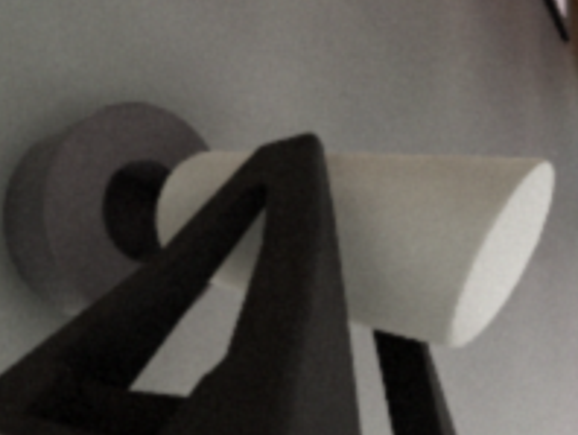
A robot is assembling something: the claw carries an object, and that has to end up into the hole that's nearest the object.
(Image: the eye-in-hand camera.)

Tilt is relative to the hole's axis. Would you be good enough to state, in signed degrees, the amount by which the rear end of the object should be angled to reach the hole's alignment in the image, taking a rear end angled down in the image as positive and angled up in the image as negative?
-9.7°

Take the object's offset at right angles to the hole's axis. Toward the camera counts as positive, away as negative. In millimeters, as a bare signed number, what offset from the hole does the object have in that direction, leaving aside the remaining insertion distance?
10.1

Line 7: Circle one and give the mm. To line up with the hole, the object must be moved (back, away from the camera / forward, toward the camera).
Back, away from the camera, 10.1 mm

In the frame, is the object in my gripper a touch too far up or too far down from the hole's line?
down

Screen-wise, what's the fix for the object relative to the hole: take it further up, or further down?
Take it further up on the screen.

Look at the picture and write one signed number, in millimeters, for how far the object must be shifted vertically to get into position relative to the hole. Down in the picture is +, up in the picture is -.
-3.9 mm

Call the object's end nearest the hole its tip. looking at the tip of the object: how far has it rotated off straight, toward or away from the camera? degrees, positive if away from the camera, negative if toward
+4.3°

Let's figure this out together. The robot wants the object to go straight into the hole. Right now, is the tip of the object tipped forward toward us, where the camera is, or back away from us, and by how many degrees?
Back away from us, 4.3 degrees.

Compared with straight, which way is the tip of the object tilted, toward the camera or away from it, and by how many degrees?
Away from the camera, 4.3°
